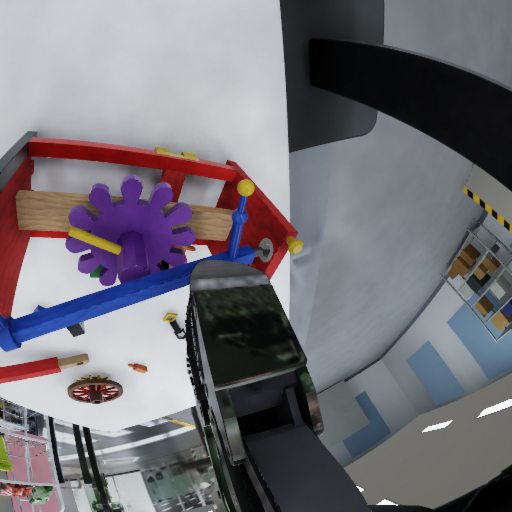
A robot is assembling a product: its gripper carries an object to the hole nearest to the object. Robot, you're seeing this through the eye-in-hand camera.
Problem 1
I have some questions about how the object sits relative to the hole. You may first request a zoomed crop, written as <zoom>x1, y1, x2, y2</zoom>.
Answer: <zoom>210, 180, 310, 280</zoom>
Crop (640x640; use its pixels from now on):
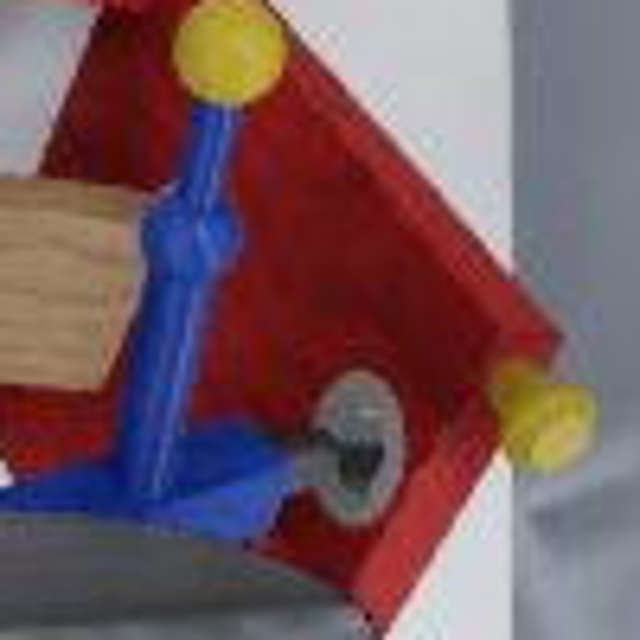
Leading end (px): [326, 448]
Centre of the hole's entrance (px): [357, 449]
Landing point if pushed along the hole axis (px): [359, 450]
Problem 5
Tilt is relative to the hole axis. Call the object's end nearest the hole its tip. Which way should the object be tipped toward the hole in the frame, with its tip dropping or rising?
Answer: dropping
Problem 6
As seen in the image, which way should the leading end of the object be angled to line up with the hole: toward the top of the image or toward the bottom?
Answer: bottom
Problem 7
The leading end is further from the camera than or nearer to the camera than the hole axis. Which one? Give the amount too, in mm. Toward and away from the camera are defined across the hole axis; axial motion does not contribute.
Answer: 0 mm
